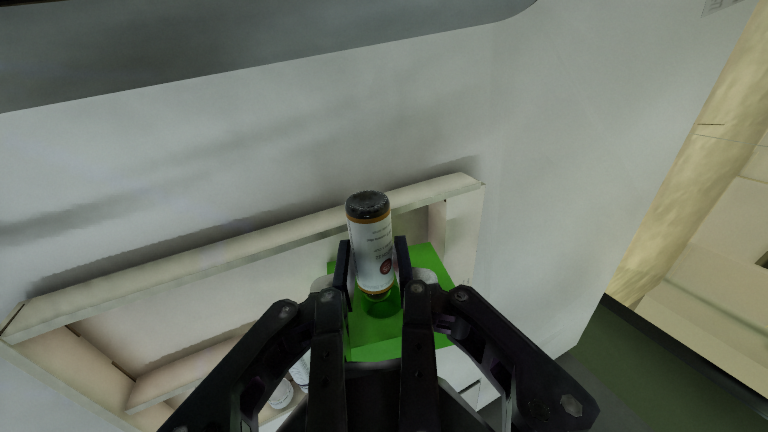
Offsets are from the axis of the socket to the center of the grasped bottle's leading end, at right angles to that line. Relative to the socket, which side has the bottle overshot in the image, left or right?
Left
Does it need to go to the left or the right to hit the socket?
right
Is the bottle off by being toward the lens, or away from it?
Away from the lens, 4.4 mm.
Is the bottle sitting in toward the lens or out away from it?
out
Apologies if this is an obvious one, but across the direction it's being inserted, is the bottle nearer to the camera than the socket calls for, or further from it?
further
